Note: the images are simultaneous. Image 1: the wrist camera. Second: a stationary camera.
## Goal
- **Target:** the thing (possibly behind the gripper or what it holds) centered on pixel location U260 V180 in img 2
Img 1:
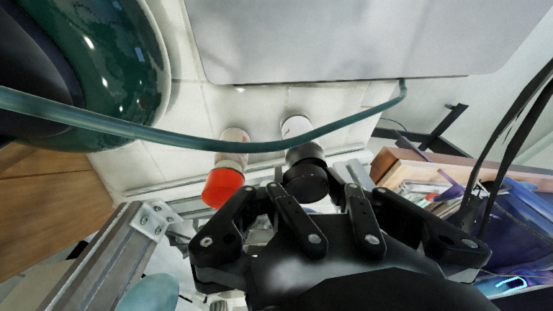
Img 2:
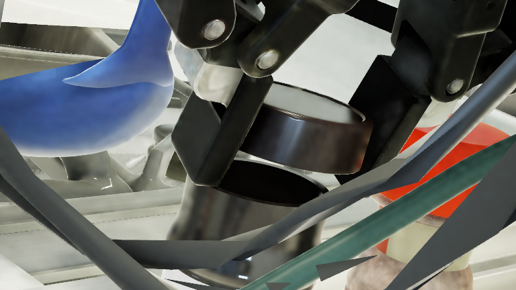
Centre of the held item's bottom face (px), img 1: (304, 179)
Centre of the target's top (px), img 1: (308, 171)
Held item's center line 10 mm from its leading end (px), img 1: (305, 187)
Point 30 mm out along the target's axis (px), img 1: (315, 195)
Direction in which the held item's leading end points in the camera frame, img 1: [0.02, -0.65, 0.76]
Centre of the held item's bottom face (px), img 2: (282, 146)
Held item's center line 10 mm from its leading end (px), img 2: (291, 112)
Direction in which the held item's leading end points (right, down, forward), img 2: [-0.26, 0.94, 0.22]
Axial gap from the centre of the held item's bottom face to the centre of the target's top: 9.4 mm
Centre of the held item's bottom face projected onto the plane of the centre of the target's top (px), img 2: (275, 178)
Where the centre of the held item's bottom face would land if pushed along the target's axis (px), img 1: (302, 173)
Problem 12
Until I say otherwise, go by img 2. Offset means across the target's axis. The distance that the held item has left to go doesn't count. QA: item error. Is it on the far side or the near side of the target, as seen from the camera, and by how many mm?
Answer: Far side, 5.1 mm
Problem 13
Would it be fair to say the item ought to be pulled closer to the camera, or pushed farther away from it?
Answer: pulled
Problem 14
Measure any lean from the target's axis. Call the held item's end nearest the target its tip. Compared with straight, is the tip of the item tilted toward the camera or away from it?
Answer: The tip is tilted 2° toward the camera.
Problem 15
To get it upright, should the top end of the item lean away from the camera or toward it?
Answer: toward
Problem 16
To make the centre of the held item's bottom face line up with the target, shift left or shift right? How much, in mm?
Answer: 4.0 mm left
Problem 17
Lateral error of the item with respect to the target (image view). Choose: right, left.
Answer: Right
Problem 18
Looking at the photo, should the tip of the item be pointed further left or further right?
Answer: It should be pointed further right.
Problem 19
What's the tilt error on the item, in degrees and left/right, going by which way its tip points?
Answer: 4° left
